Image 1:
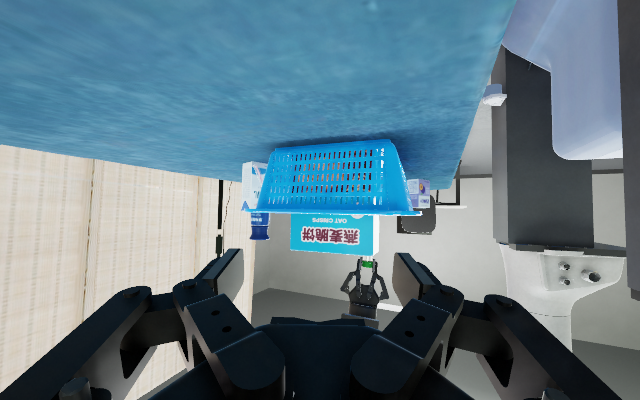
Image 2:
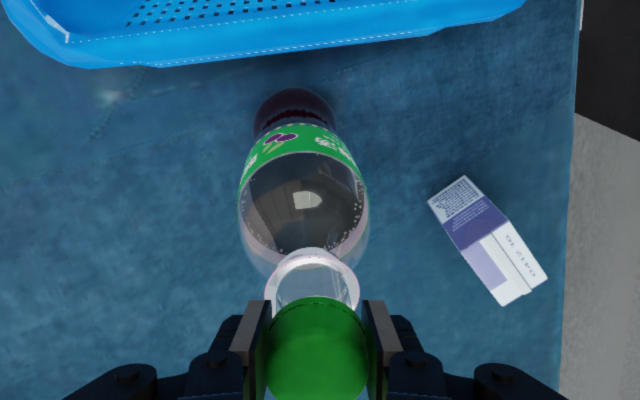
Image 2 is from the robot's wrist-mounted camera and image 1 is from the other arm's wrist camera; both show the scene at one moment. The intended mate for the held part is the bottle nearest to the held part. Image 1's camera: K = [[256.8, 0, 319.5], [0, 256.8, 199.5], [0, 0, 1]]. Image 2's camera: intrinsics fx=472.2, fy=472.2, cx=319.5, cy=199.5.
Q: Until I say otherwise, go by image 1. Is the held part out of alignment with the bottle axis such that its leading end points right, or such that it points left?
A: Right
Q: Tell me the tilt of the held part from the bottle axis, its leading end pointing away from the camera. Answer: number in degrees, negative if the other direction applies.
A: 4.7
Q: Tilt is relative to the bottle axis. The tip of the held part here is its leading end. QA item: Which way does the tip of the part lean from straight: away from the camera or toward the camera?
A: The tip leans 4.7° away from the camera.
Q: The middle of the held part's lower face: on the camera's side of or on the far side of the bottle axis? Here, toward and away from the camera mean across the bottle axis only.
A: Far side
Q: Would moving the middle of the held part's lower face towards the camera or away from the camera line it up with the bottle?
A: Towards
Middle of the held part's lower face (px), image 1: (367,261)
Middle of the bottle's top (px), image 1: (367,260)
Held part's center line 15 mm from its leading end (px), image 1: (367,266)
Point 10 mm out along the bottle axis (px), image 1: (367,264)
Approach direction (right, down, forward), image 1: [0.02, -1.00, 0.05]
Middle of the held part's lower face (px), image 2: (316,338)
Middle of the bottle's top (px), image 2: (315,328)
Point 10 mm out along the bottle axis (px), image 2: (318,350)
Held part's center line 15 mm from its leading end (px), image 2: (316,371)
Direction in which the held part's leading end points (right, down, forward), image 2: [-0.01, -0.34, 0.94]
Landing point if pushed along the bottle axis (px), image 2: (315,334)
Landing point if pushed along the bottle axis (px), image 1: (367,260)
